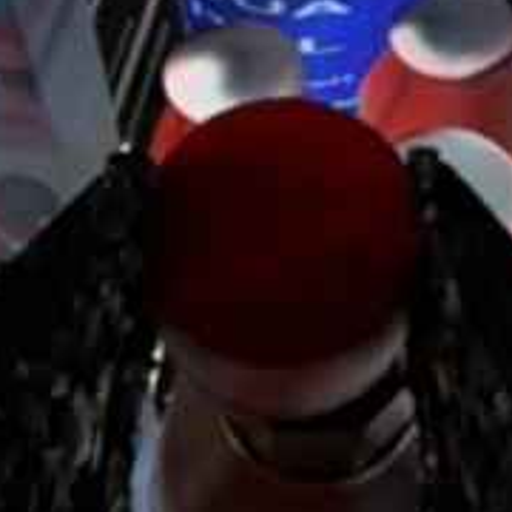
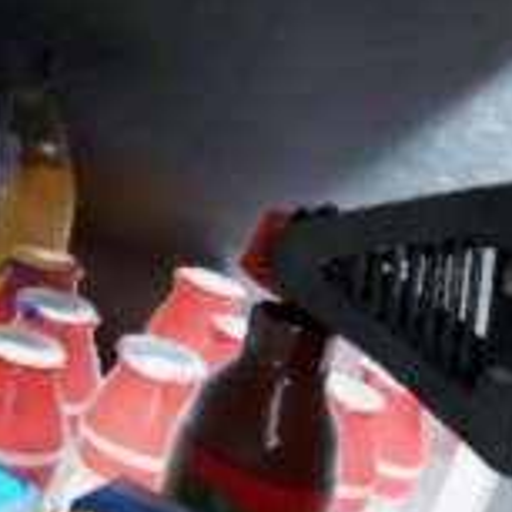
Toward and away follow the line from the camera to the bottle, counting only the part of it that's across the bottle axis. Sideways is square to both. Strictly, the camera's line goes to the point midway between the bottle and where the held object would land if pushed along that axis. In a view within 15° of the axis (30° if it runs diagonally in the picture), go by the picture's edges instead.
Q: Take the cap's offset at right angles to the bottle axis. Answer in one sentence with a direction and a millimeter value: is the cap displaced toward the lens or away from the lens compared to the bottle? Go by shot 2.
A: It is displaced 3 mm toward the lens.

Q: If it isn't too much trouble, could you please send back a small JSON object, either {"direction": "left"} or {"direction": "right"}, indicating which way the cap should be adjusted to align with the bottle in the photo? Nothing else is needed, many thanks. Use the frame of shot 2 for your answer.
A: {"direction": "right"}

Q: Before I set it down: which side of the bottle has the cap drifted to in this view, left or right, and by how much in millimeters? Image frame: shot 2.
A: Left, 4 millimeters

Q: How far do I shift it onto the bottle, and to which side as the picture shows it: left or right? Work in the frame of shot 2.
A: 4 mm to the right

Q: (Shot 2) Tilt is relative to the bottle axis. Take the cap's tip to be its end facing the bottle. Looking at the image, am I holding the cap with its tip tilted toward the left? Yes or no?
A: Yes

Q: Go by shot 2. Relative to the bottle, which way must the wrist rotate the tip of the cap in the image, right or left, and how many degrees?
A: Right, 10 degrees
